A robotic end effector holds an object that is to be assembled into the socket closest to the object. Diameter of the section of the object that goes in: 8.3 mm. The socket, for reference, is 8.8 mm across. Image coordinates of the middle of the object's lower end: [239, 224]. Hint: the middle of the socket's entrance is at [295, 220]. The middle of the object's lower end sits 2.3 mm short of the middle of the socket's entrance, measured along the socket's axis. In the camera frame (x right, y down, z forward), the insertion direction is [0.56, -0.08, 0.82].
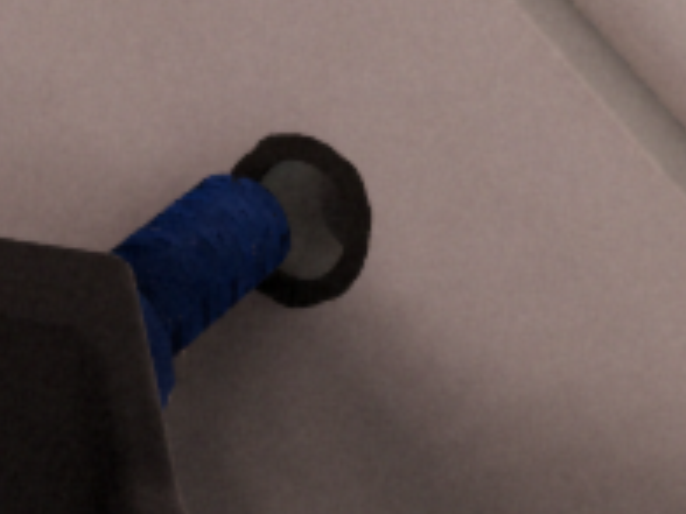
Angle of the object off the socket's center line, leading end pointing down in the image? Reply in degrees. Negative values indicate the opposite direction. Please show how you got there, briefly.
Leading end at [239, 224]
10 mm back along its center line: [169, 281]
If it were straight, that would be at [155, 247]
The difference has a component of 36.9 px down in the image
At about 14.66 px/mm, that's 36.9 / 14.66 = 2.5 mm
Its rear end leans asin(2.5 / 10) = 14° that way, so its leading end points up in the image
=> -14

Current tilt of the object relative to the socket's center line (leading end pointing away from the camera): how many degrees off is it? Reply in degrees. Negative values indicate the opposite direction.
1

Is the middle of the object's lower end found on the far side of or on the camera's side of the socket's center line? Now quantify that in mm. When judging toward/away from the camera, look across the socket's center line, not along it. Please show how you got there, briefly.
Leading end at [239, 224], socket at [295, 220]
Gap along the axis ≈ 2.3 mm
Pushed straight in, it lands at [258, 219]
Its miss has a component of 35.6 px away from the camera
Scale that way ≈ 11.22 px/mm
Offset = 35.6 / 11.22 = 3.2 mm
=> far side, 3.2 mm

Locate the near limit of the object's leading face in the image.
[285, 211]

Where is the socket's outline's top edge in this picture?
[279, 161]

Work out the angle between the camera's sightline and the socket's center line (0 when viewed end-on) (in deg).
35°

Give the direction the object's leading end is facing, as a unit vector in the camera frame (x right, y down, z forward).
[0.47, -0.31, 0.83]

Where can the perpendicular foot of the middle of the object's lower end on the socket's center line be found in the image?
[277, 226]
